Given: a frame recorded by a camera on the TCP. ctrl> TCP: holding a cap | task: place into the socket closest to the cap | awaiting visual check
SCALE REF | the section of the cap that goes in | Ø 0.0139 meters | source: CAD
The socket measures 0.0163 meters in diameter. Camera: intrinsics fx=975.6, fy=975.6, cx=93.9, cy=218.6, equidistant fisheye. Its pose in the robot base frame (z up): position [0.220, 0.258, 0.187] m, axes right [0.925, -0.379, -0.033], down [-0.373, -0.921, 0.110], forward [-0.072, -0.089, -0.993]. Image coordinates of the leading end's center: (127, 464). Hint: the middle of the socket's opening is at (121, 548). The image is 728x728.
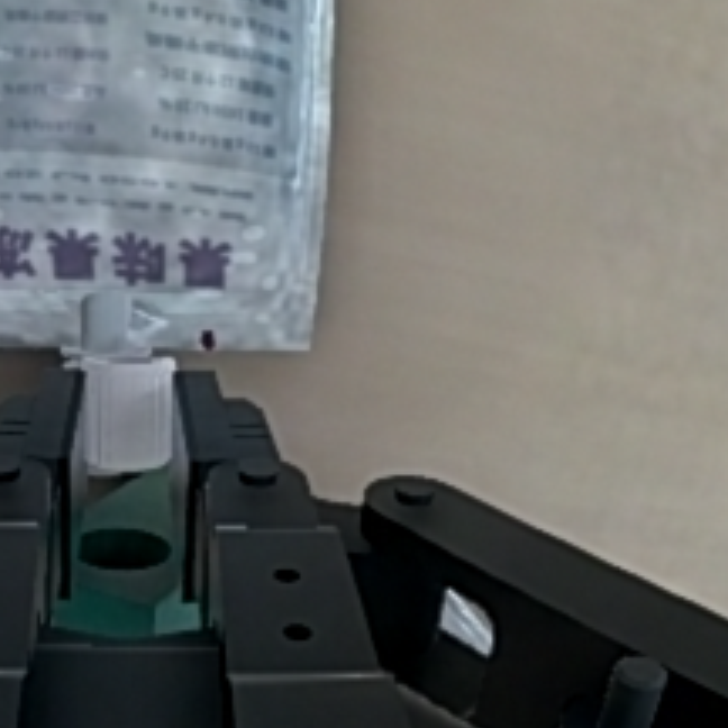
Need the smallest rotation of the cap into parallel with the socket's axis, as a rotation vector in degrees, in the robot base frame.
[9, -4, -1]
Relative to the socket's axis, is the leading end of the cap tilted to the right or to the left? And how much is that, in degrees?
1° right
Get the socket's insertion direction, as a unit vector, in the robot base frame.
[-0.40, -0.91, 0.00]
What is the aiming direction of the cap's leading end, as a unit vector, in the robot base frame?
[-0.38, -0.91, 0.17]
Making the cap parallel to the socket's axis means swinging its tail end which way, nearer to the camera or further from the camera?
nearer
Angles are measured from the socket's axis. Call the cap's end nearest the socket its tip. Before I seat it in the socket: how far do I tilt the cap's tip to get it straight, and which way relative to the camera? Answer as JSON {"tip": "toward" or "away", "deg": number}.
{"tip": "away", "deg": 10}
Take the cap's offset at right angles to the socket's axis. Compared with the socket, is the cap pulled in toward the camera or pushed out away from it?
Pushed out
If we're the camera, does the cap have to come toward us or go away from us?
toward us
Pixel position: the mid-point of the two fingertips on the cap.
(128, 441)
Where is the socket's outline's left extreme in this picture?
(70, 546)
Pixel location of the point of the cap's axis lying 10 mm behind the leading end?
(128, 403)
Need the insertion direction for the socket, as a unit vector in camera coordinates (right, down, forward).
[-0.03, 0.99, 0.11]
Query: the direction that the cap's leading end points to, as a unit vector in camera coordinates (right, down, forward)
[-0.01, 1.00, -0.06]
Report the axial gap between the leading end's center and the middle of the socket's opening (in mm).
13
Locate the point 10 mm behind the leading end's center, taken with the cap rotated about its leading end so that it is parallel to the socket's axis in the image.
(129, 405)
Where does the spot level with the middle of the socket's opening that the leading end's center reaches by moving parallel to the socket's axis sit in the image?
(123, 539)
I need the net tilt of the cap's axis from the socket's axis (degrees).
10
